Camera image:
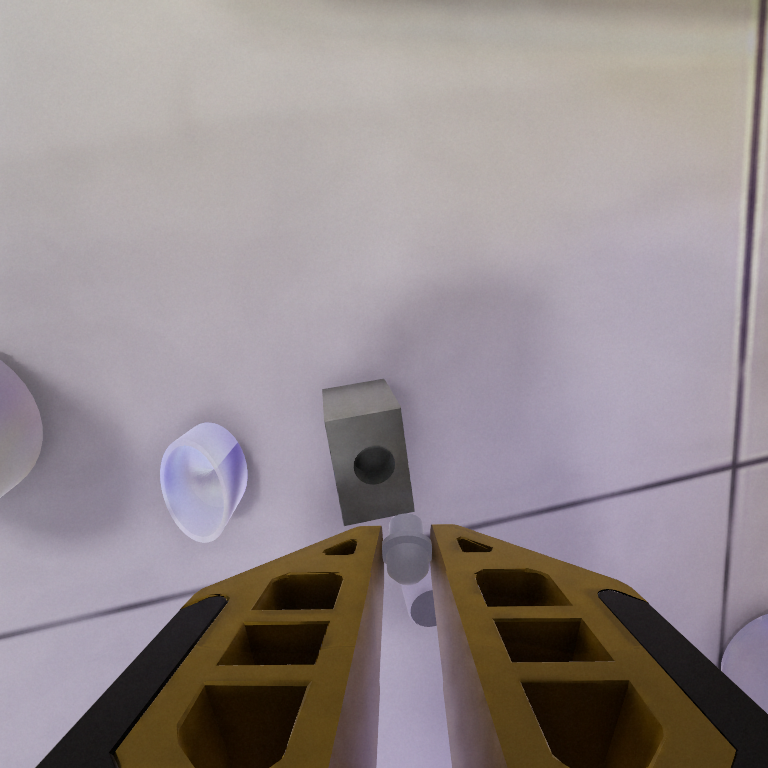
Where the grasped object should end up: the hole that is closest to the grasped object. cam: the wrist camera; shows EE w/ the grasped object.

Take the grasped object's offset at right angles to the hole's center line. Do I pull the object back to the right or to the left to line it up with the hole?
left
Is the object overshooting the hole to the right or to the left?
right
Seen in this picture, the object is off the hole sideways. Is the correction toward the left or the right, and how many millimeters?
Toward the left, 2.9 mm
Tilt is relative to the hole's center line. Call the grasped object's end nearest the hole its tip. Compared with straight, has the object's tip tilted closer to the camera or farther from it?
Closer to the camera.
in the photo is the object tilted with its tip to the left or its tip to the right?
right
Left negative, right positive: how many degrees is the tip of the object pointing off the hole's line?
13°
